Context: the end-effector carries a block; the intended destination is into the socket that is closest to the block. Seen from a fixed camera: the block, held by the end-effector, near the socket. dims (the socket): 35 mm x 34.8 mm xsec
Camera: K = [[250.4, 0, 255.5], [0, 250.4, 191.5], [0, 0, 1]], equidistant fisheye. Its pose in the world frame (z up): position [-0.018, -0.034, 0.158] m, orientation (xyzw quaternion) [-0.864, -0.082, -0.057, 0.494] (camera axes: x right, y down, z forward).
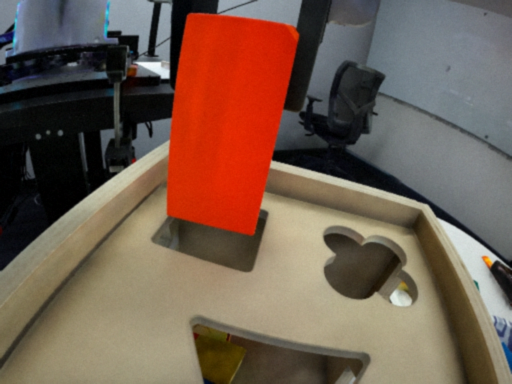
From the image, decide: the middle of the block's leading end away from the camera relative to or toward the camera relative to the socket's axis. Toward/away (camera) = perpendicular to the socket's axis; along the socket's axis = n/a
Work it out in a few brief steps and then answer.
Lower end at (218, 205), socket at (215, 225)
Gap along the axis ≈ 6.5 mm
Pushed straight in, it lands at (216, 219)
Its miss has a component of 5.6 px away from the camera
Scale that way ≈ 1.7 px/mm
Offset = 5.6 / 1.7 = 3.3 mm
Answer: Away
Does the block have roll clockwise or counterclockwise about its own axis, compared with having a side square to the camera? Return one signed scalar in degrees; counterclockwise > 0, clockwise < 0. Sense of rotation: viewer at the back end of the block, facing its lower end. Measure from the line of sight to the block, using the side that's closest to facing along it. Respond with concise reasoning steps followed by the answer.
Across its lower end, its midline runs from (180, 197) to (257, 214)
Square to the camera, that would run from (179, 200) to (257, 210)
So it's rolled about 9° clockwise
Answer: -9
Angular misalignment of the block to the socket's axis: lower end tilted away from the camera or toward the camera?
Toward
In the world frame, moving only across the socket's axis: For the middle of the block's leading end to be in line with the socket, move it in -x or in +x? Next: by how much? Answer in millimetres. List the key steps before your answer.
Move right ≈ -0.4 mm, along [0.99, 0.15, 0.00]
Move away from the camera ≈ -3.3 mm, along [-0.15, 0.99, 0.00]
x: -0.4 × 0.99 + -3.3 × -0.15 = 0.1 mm
Answer: 0.1 mm +x
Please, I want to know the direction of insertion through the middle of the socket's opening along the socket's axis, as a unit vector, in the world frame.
[0.00, 0.00, -1.00]
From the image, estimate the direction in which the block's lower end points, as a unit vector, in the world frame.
[0.00, -0.09, -1.00]
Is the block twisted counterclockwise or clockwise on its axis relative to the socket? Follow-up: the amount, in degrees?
5 degrees counterclockwise
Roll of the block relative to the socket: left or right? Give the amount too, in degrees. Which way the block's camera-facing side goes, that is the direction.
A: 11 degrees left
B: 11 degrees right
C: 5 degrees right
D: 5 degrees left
C
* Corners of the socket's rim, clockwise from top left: (190, 190), (269, 211), (251, 273), (148, 240)
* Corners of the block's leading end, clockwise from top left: (193, 181), (260, 196), (253, 237), (165, 217)
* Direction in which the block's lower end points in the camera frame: [-0.18, 0.88, 0.43]
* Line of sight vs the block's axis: 60 degrees
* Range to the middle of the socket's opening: 9.1 cm
